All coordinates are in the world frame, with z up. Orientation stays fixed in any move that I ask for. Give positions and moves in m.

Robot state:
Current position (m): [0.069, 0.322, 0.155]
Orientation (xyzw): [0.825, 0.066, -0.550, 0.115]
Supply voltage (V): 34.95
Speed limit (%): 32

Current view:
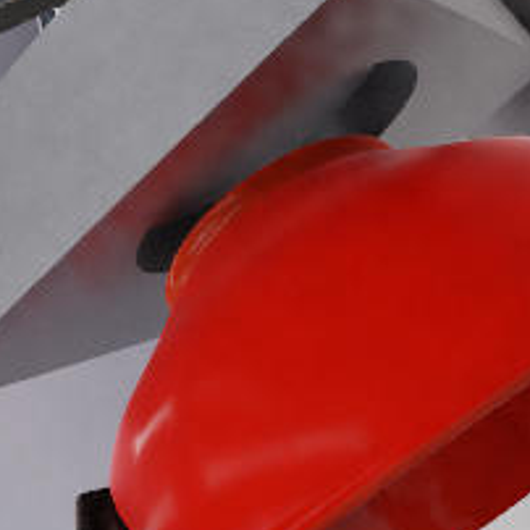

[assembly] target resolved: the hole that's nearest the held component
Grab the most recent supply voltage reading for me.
34.95 V

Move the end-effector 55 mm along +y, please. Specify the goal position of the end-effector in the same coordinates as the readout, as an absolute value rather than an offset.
[0.069, 0.377, 0.155]
